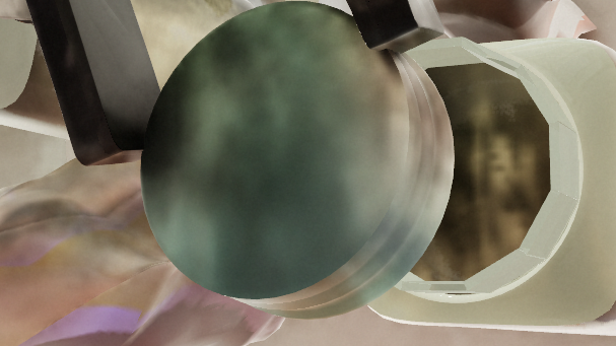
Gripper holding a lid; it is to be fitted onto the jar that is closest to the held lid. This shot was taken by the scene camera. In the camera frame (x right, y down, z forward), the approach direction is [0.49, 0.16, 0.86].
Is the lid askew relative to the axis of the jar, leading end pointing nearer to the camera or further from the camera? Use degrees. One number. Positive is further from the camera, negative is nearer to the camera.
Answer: -5
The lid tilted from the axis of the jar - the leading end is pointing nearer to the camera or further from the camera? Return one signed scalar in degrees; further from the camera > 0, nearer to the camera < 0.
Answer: -5
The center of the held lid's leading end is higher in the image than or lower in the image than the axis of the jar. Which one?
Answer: lower
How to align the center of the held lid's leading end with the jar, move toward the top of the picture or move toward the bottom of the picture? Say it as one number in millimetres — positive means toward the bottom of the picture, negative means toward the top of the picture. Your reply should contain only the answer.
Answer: -6.7
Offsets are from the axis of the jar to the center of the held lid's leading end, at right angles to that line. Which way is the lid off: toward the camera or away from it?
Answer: Away from the camera, 14.6 mm.
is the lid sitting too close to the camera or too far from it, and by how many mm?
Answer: too far from the camera, 14.6 mm
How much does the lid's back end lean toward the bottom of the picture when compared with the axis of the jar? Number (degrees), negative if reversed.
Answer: -7
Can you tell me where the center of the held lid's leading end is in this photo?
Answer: (316, 171)
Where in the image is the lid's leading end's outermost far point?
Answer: (203, 134)
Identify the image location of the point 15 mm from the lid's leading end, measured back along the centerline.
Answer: (268, 143)
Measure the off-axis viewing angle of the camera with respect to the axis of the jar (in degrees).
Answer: 21°
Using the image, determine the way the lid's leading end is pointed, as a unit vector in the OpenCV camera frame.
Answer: [0.52, 0.30, 0.80]
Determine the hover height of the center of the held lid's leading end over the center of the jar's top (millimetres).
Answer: 6.7 mm
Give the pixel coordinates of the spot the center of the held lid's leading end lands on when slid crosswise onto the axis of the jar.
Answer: (416, 157)
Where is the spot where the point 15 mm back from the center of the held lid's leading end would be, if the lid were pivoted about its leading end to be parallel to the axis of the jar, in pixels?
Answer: (271, 158)
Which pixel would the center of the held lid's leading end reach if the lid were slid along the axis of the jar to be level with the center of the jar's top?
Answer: (334, 176)
